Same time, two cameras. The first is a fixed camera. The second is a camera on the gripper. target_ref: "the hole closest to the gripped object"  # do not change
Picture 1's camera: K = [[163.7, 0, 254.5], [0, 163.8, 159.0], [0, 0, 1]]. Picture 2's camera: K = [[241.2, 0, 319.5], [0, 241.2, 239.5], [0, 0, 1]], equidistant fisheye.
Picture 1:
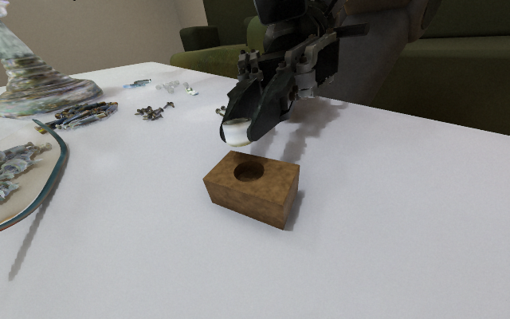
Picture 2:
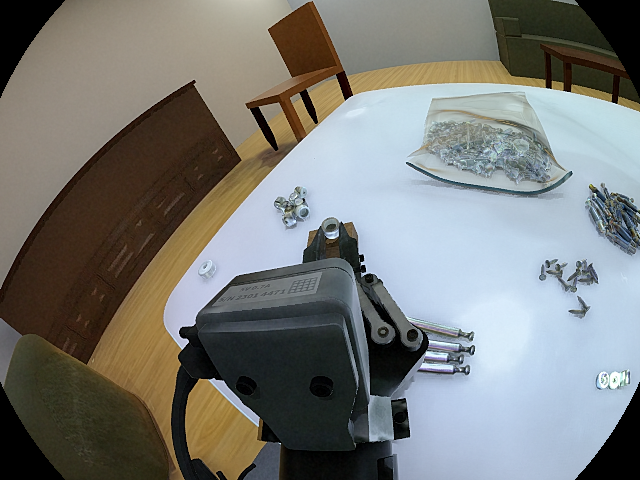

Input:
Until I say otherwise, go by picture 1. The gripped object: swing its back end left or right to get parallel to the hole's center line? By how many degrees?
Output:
1 deg right
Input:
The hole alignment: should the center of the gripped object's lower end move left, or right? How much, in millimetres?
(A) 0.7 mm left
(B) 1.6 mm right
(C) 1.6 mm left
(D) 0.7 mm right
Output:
B
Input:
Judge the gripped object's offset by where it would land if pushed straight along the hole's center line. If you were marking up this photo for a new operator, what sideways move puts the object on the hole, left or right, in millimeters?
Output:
Right, 1.6 mm
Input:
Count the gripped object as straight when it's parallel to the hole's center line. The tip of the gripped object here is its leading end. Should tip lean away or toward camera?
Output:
away
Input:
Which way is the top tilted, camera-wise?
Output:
Away from the camera.
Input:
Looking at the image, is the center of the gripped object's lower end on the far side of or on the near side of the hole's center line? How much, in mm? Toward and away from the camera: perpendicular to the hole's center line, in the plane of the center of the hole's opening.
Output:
9.7 mm to the far side
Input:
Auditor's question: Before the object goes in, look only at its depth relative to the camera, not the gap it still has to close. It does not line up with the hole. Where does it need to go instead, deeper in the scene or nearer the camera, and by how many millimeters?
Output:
Nearer the camera, 9.7 mm
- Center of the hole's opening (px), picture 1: (248, 170)
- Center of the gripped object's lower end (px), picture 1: (241, 143)
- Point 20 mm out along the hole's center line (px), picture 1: (243, 137)
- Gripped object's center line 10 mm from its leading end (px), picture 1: (237, 124)
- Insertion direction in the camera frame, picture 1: [0.10, 0.78, 0.61]
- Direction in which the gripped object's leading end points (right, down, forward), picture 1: [0.14, 0.90, 0.42]
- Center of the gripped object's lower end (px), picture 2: (333, 232)
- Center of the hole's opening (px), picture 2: (330, 236)
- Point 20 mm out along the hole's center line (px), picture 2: (322, 221)
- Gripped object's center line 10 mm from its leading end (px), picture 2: (330, 225)
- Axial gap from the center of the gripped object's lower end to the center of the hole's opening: 11.1 mm
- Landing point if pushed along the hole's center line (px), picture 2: (337, 241)
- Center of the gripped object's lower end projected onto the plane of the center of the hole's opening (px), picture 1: (244, 160)
